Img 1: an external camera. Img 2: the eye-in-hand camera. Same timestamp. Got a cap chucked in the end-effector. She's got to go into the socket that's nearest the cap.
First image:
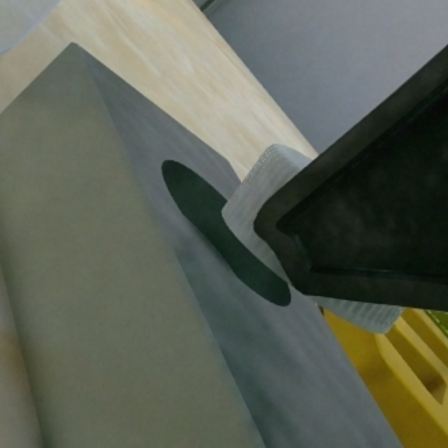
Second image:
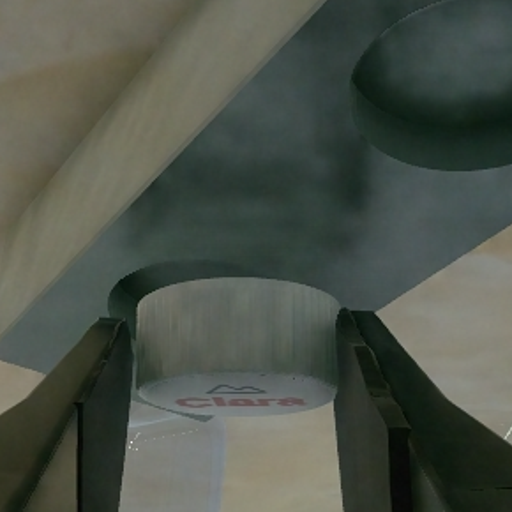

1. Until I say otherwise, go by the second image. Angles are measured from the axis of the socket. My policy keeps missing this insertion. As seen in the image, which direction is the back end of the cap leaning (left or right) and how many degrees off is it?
Right, 2 degrees
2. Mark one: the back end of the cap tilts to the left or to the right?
right
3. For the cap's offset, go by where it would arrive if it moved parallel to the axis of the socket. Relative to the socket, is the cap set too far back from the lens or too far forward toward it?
Too far forward toward the lens, 13.2 mm.
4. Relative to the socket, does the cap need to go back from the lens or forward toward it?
Back from the lens, 13.2 mm.
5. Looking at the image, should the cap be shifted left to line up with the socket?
Yes
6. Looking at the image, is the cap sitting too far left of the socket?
No
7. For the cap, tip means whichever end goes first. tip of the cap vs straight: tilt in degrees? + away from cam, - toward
-13°
